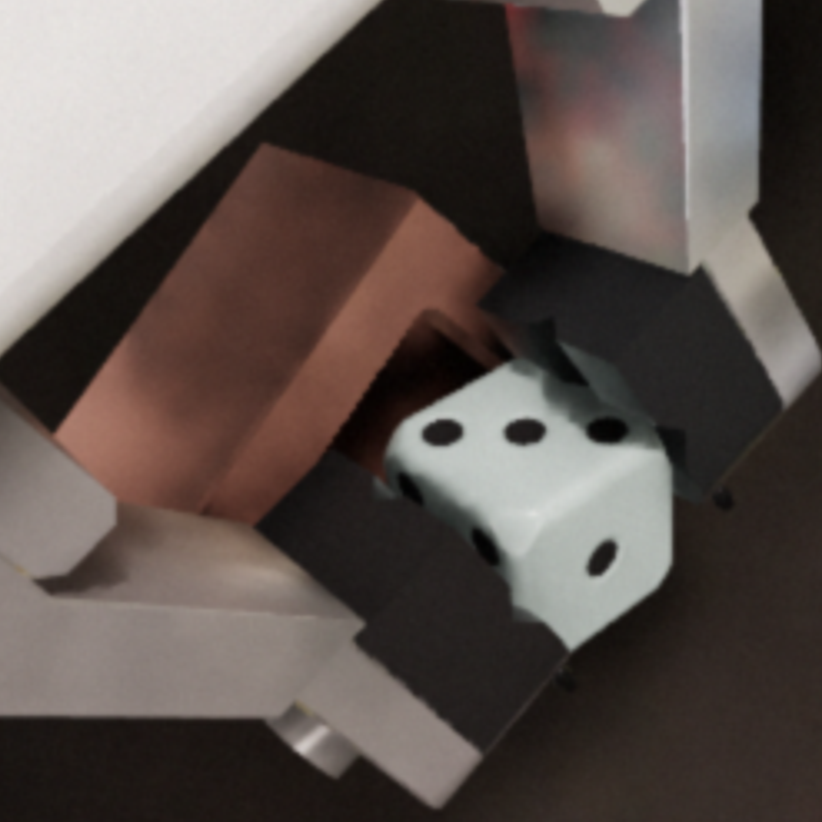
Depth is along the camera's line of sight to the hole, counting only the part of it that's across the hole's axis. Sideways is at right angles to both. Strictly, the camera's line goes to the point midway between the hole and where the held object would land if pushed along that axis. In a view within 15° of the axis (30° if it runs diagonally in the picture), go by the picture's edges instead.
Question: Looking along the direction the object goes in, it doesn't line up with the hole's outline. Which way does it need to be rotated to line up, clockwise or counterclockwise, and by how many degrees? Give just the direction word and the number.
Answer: counterclockwise 33

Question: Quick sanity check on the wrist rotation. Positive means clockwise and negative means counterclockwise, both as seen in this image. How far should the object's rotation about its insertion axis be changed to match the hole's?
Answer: -33°

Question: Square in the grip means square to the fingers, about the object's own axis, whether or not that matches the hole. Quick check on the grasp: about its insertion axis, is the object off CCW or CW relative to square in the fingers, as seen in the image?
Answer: CW

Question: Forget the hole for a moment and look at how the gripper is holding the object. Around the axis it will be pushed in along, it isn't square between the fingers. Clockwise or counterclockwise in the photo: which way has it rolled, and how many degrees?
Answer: clockwise, 23 degrees

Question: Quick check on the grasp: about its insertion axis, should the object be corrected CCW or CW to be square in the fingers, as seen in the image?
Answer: CCW

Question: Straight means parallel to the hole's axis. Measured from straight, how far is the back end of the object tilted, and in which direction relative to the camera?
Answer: 14°, away from the camera

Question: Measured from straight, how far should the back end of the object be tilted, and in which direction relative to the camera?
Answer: 14°, toward the camera

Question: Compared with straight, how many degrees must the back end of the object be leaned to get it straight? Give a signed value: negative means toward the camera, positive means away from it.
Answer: -14°

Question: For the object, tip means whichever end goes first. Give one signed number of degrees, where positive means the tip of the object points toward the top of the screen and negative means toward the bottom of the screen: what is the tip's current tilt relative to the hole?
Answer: 4
